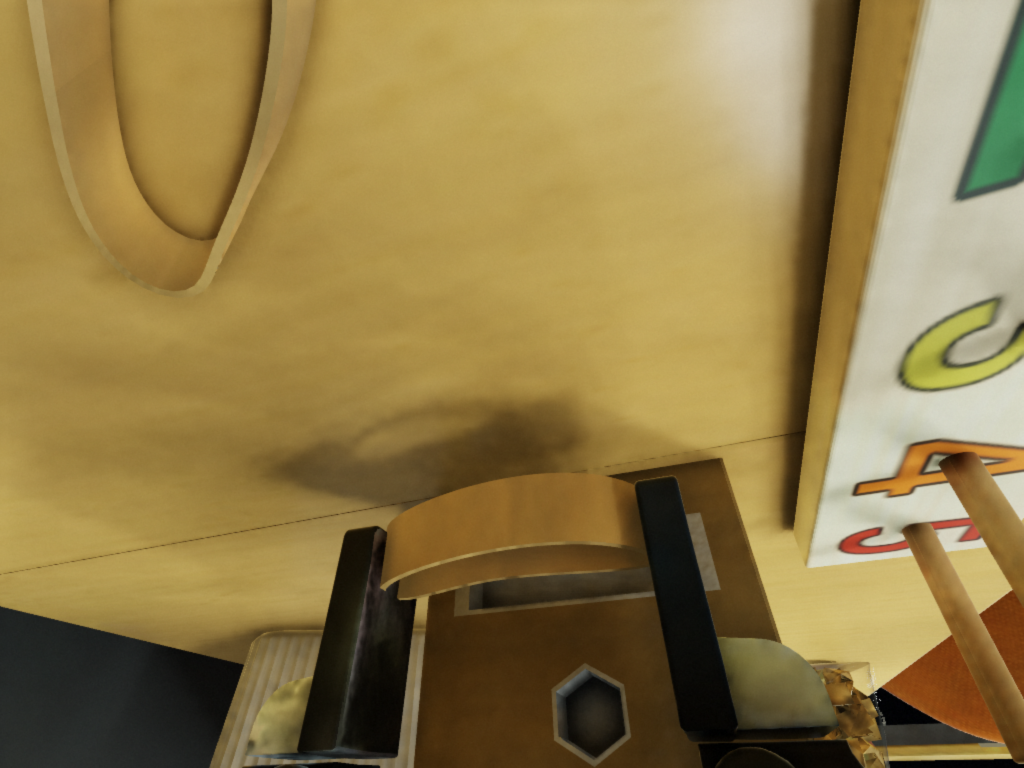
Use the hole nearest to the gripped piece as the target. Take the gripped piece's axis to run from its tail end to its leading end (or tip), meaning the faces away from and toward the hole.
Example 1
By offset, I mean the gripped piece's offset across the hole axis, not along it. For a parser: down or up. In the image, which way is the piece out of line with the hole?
down

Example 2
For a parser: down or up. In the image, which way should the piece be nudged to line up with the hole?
up

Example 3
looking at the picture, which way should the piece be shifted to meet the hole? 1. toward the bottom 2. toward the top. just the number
2

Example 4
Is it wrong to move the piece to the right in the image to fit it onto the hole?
No

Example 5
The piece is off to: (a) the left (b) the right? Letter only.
a
